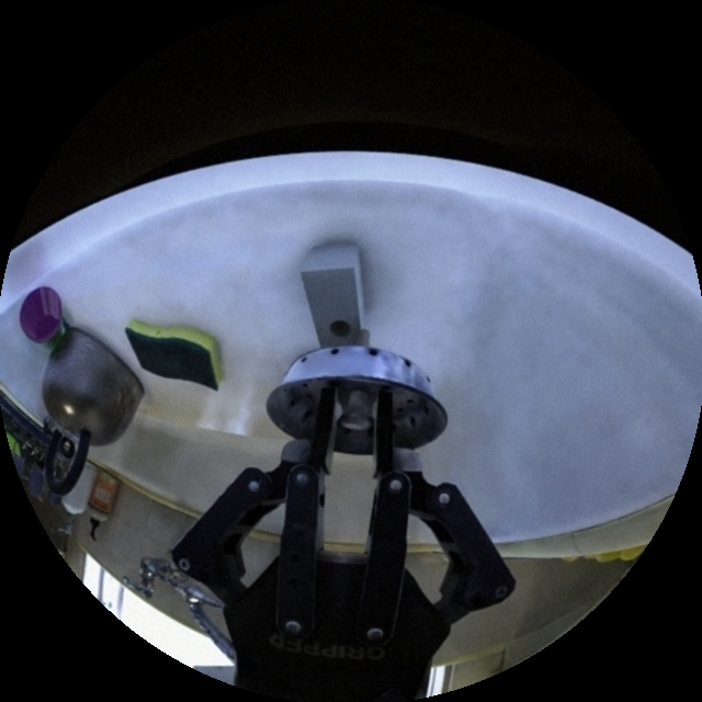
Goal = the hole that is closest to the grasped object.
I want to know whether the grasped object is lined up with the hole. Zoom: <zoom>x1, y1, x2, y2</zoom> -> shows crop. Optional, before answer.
<zoom>280, 300, 410, 430</zoom>
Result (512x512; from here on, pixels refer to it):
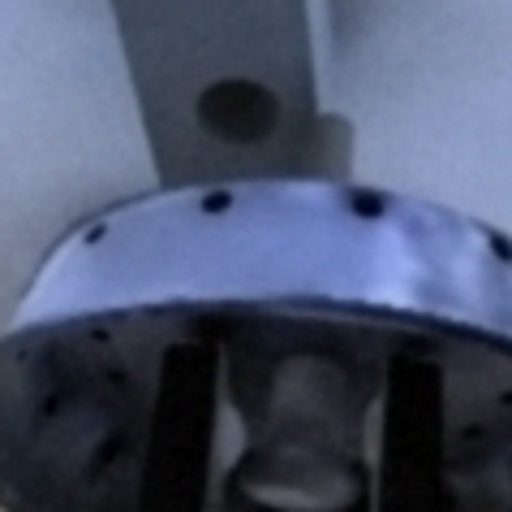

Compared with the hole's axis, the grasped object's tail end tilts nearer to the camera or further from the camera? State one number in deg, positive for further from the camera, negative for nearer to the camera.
1

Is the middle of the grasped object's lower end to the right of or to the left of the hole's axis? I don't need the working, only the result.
Right

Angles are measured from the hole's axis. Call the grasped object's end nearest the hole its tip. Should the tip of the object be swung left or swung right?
It should be swung left.
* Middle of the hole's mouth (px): [238, 112]
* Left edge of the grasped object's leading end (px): [306, 123]
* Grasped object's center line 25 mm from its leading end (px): [320, 255]
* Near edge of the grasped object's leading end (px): [334, 108]
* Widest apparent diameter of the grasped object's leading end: 51 px
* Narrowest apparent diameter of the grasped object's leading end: 36 px
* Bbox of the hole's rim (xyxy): [195, 79, 282, 144]
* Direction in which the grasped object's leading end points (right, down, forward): [0.10, -0.75, 0.66]
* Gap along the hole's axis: 2 mm
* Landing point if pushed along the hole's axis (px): [332, 116]
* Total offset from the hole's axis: 15 mm
